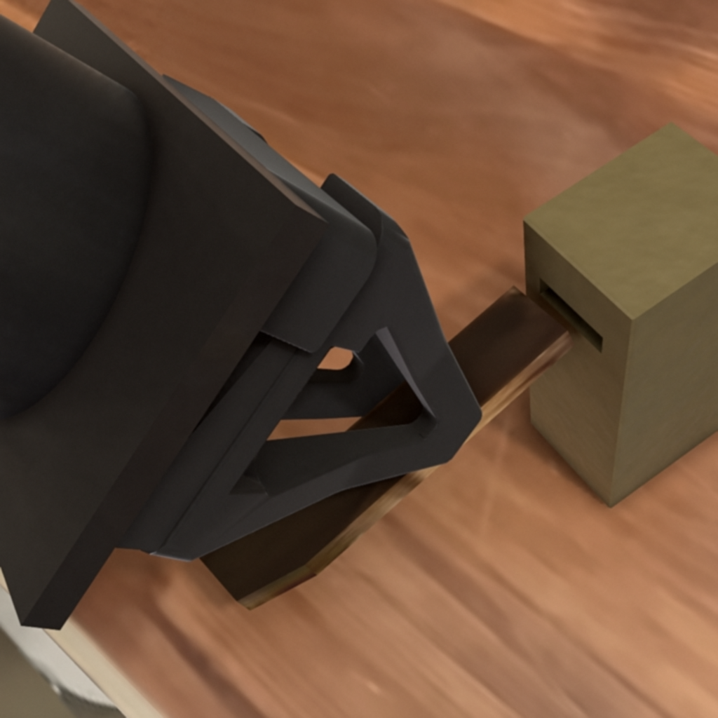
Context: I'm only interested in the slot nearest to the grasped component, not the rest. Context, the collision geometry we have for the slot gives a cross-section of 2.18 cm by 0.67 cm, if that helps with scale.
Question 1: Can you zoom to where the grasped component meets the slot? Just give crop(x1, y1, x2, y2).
crop(410, 240, 630, 460)
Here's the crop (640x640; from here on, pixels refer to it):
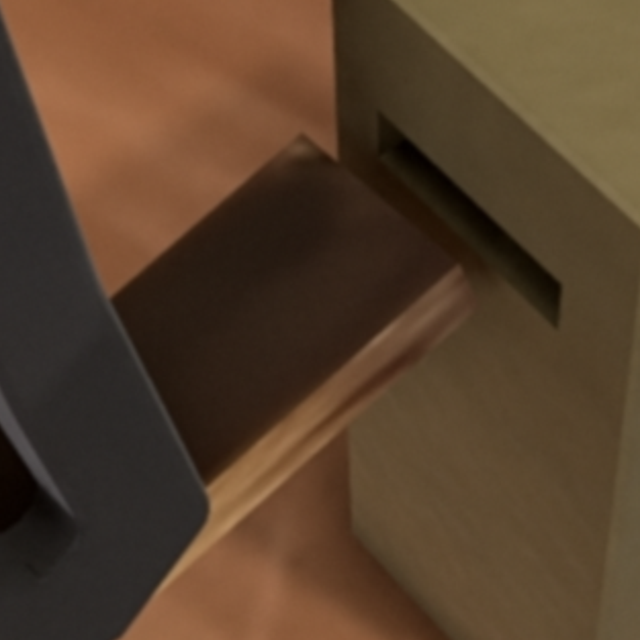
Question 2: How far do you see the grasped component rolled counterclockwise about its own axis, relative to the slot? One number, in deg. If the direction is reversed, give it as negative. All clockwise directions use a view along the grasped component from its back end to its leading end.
12
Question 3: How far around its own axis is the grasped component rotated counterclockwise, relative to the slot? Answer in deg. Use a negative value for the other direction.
12
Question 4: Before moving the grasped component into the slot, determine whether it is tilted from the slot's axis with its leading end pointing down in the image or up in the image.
up
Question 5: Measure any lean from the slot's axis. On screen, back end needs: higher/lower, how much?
Higher, 7°
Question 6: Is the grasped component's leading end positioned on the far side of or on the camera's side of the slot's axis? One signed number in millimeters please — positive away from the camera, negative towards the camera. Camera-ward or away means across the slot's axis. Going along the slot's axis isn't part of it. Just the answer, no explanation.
6.0
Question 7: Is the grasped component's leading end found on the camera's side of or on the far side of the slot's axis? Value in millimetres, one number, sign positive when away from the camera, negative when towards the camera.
6.0
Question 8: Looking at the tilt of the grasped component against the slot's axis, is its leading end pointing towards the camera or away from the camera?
towards
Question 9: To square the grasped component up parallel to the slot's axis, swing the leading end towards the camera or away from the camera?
away
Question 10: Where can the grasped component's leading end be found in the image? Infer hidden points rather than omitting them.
(391, 215)
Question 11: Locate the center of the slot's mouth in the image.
(466, 218)
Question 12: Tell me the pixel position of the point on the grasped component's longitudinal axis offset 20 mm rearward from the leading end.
(205, 377)
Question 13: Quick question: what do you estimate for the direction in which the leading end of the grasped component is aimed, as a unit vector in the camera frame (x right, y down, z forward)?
[0.76, -0.65, 0.04]
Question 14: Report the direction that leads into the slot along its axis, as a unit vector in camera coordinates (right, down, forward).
[0.82, -0.54, 0.18]
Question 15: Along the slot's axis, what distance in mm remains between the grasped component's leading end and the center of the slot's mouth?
2.7 mm
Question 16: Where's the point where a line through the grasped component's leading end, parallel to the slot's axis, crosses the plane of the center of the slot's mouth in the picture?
(417, 197)
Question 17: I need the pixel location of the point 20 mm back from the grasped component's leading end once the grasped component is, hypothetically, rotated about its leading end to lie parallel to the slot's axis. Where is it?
(192, 348)
